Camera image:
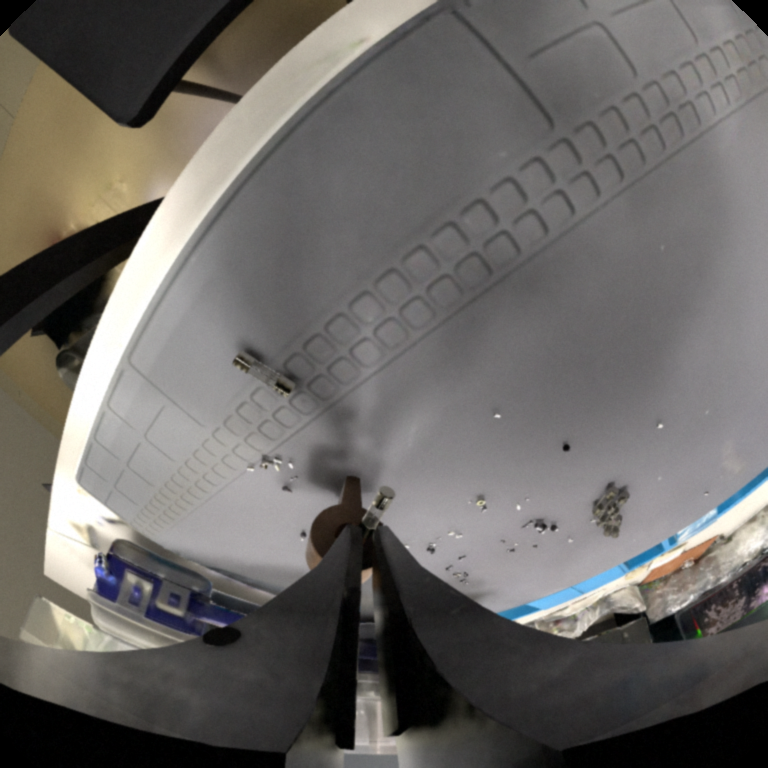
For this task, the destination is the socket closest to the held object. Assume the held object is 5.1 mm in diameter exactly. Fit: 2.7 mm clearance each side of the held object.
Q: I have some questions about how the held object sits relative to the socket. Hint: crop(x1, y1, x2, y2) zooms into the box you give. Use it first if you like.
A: crop(280, 450, 420, 590)
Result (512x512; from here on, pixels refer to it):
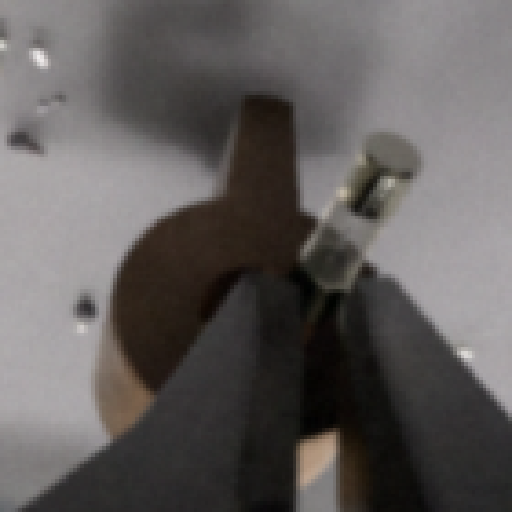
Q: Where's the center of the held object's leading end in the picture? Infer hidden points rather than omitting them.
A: [306, 301]
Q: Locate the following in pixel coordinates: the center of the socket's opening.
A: [256, 315]
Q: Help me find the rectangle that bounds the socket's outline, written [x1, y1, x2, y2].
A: [200, 266, 311, 365]
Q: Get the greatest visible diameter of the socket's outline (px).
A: 113 px
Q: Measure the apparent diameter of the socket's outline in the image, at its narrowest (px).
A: 95 px
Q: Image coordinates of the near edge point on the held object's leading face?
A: [297, 321]
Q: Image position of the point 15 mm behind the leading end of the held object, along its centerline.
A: [372, 189]
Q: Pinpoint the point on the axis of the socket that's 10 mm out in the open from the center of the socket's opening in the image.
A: [279, 264]
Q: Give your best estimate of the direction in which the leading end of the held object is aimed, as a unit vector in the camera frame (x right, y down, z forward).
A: [-0.37, 0.83, 0.41]
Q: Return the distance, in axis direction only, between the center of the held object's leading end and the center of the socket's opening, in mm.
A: 11.1 mm
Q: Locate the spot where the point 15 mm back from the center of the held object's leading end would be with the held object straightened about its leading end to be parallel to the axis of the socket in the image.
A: [352, 212]
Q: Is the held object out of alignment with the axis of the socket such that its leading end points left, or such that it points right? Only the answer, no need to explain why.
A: Left
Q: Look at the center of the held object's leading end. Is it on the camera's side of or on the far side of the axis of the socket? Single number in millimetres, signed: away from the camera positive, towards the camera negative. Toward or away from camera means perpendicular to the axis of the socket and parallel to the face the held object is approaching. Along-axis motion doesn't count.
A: -3.0
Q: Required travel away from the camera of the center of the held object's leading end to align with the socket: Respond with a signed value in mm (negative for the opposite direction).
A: +3.0
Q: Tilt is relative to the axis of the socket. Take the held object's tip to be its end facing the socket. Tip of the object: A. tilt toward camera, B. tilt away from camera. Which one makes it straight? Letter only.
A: B
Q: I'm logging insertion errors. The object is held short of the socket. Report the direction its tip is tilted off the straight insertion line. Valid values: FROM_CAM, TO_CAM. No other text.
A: TO_CAM
